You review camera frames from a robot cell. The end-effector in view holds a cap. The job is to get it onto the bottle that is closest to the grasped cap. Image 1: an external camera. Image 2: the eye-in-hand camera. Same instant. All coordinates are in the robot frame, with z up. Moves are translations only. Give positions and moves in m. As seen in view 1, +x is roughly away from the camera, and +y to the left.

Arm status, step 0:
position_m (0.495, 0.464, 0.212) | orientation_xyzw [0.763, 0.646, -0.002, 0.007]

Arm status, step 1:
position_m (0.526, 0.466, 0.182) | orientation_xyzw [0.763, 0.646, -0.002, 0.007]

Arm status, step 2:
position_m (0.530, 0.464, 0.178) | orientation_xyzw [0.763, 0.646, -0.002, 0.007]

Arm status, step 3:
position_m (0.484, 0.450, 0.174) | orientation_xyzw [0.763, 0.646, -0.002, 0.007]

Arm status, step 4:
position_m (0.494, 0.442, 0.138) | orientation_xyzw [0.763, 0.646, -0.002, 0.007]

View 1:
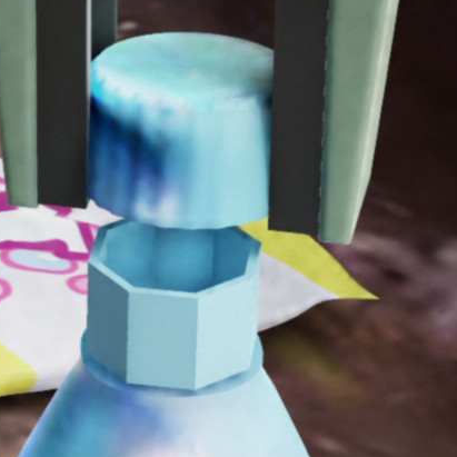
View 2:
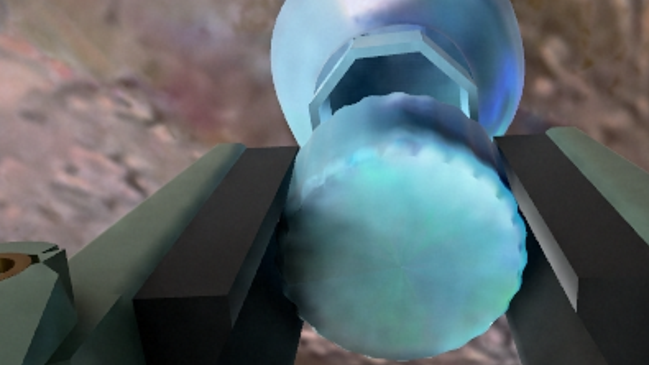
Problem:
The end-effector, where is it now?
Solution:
(0.494, 0.442, 0.138)
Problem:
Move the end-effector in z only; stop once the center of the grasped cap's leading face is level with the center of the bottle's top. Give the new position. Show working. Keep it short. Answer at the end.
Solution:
Now at (0.494, 0.442, 0.138)
Move by (0.000, 0.000, -0.006)
x: 0.494 + 0.000 = 0.494
y: 0.442 + 0.000 = 0.442
z: 0.138 - 0.006 = 0.132
=> (0.494, 0.442, 0.132)
